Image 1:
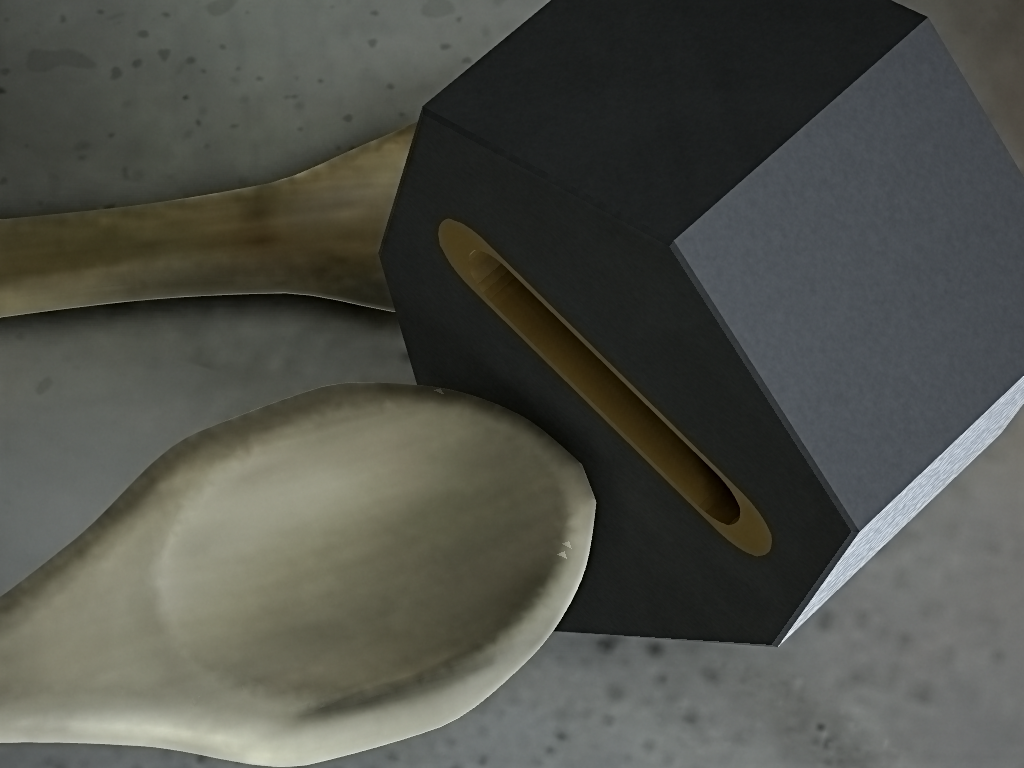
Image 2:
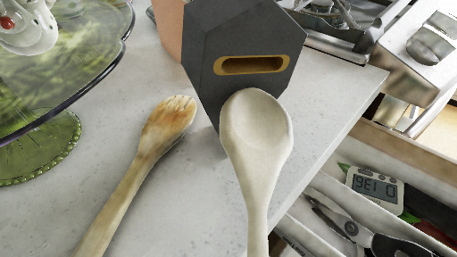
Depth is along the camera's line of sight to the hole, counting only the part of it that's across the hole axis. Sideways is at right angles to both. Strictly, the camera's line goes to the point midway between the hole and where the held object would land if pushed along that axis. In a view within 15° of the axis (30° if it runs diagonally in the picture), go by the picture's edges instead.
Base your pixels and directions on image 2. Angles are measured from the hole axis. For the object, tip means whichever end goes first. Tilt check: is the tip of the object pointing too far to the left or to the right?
right
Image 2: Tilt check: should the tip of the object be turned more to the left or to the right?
left
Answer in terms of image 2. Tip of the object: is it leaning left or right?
Right.
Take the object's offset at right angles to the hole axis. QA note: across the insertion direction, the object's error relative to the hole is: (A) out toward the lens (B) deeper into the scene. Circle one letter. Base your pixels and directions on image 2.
B
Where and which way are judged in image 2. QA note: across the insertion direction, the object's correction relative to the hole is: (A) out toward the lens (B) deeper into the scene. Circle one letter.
A
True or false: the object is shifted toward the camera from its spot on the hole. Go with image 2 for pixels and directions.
False
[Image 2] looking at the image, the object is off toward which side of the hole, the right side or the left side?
the left side
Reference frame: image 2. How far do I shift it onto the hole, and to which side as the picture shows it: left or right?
12.2 mm to the right
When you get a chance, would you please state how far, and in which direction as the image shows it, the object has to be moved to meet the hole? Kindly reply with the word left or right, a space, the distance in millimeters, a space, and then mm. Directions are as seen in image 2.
right 12.2 mm
